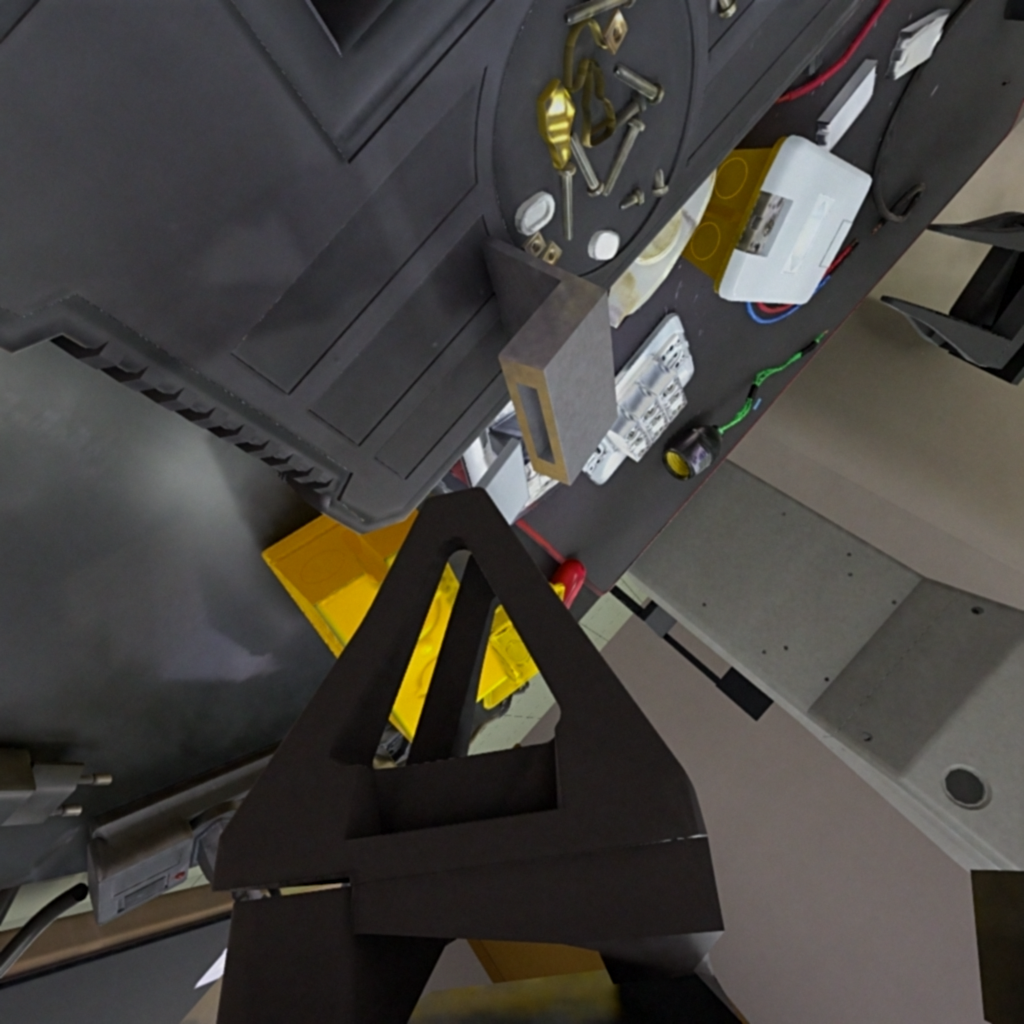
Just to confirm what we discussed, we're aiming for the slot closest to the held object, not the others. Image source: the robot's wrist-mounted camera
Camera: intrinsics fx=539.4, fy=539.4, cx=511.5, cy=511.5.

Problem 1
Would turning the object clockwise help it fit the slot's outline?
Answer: No.
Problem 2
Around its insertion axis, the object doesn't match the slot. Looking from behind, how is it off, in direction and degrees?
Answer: Clockwise by 8°
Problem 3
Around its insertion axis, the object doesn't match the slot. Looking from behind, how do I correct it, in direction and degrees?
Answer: Counter-clockwise by 8°
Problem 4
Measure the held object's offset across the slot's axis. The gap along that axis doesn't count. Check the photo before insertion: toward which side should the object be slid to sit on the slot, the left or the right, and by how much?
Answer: The left, 3.8 mm
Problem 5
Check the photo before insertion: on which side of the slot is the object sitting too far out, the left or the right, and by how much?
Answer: The right, 3.8 mm
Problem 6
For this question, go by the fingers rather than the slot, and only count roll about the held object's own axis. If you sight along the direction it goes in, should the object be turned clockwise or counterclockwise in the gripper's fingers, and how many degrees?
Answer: Counterclockwise, 7 degrees
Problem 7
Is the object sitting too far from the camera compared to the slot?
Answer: No
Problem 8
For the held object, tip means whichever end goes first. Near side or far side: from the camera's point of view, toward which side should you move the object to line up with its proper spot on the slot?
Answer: Far side
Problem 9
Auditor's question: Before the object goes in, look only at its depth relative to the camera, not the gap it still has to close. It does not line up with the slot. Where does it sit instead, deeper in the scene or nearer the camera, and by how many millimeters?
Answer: Nearer the camera, 2.4 mm
